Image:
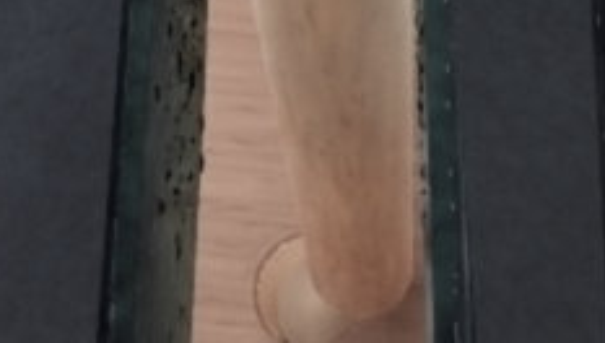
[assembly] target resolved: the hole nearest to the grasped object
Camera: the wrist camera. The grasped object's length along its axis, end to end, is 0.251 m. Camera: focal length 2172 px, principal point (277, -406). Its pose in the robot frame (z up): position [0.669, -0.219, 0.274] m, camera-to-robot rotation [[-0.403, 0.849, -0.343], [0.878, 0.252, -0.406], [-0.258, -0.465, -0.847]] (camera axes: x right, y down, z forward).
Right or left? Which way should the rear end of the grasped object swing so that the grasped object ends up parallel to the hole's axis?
left
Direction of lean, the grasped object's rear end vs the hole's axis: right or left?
right
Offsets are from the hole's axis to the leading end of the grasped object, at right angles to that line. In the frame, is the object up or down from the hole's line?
It's up from the line in the frame.
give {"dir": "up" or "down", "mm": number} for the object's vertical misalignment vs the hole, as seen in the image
{"dir": "up", "mm": 1.1}
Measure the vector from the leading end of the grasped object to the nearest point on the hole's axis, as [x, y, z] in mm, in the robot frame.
[4.3, -6.8, 0.0]
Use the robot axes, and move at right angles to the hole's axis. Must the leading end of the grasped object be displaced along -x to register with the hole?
no
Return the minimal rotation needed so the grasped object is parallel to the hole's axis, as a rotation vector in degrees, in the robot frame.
[11, 4, 0]
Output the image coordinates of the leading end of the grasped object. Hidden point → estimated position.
(361, 265)
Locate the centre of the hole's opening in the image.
(306, 289)
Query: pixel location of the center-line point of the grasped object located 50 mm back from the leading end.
(349, 160)
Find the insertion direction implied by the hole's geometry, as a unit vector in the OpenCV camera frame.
[0.26, 0.47, 0.85]
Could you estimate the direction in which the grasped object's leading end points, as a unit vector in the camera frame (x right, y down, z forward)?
[0.06, 0.47, 0.88]
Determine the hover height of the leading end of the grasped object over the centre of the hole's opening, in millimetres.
5.9 mm
